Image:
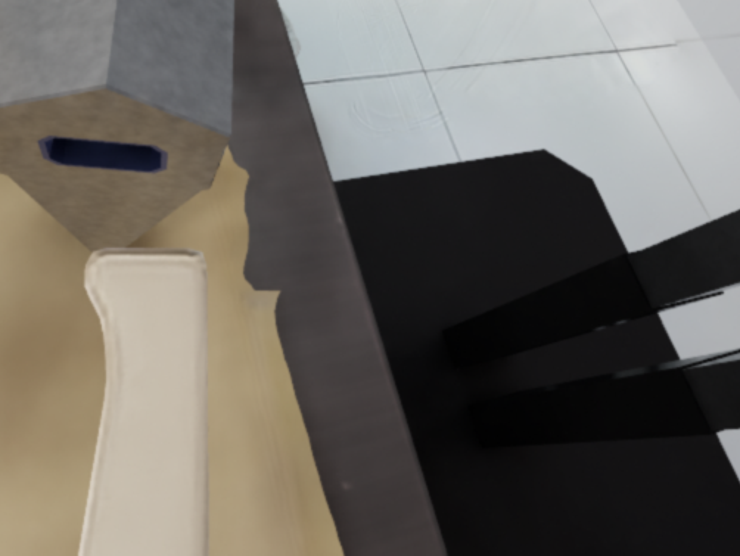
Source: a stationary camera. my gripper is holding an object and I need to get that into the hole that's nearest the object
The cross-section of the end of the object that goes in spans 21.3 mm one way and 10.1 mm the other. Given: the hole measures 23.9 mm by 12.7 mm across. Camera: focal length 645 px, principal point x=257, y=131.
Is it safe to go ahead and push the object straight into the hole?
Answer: No. Turn the object 5.0 degrees clockwise, as seen from its back end. Shift the object 10.3 mm left and 12.5 mm away from the camera. Then push it straight in.
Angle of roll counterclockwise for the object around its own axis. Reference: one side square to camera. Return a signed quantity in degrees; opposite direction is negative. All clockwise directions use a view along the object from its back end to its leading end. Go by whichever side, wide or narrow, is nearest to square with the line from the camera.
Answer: 2.1
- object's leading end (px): x=150, y=252
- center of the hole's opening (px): x=105, y=155
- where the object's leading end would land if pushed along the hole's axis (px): x=159, y=133
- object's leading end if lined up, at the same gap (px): x=91, y=268
